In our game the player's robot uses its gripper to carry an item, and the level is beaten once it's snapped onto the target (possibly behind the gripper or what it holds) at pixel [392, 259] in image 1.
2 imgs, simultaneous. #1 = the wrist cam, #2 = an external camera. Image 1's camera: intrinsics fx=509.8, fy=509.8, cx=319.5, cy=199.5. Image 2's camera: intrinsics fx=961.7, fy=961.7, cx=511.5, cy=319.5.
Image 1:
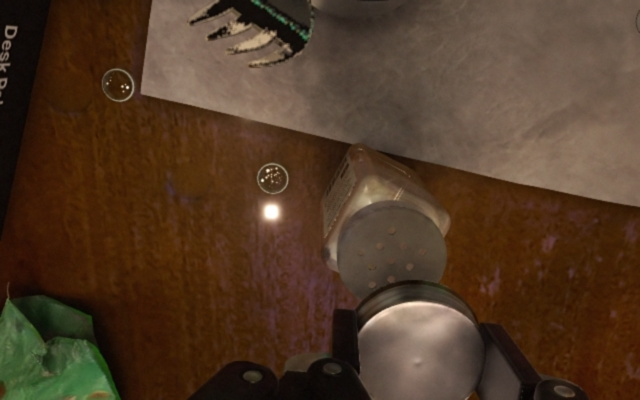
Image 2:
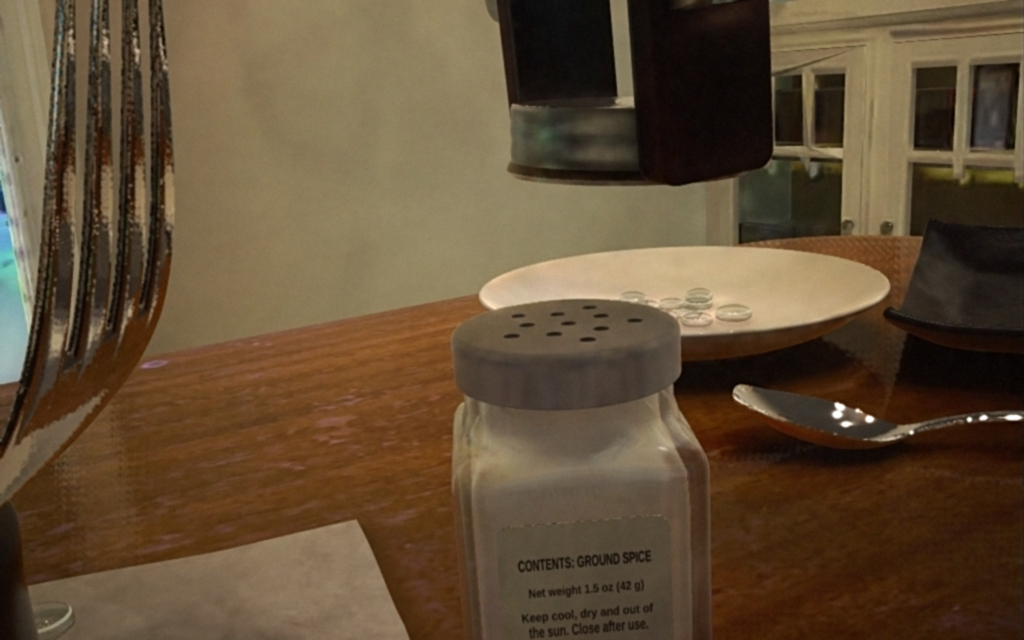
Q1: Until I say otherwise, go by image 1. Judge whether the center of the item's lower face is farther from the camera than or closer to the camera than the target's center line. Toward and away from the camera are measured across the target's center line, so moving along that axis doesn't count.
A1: Farther

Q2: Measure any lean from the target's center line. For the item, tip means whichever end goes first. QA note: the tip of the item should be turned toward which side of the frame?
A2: Left

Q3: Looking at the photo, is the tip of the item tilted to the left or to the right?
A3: To the right.

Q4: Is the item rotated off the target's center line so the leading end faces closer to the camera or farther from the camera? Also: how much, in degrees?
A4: Closer, 1 degree

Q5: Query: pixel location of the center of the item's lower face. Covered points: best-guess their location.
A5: (411, 339)

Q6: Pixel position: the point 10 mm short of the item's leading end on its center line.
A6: (416, 357)

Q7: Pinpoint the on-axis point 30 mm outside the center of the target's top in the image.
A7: (405, 297)

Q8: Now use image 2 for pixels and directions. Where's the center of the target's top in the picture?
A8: (564, 323)

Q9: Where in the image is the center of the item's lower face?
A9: (626, 171)

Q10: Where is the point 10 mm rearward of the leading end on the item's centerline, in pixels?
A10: (627, 115)

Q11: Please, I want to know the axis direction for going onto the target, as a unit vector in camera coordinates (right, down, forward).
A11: [0.07, 0.97, 0.25]

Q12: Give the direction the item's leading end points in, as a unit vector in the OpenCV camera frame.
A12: [0.02, 0.97, 0.26]

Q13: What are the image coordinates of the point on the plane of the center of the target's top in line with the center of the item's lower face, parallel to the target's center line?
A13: (631, 302)

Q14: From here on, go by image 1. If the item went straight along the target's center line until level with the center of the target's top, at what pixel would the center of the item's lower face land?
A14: (400, 303)
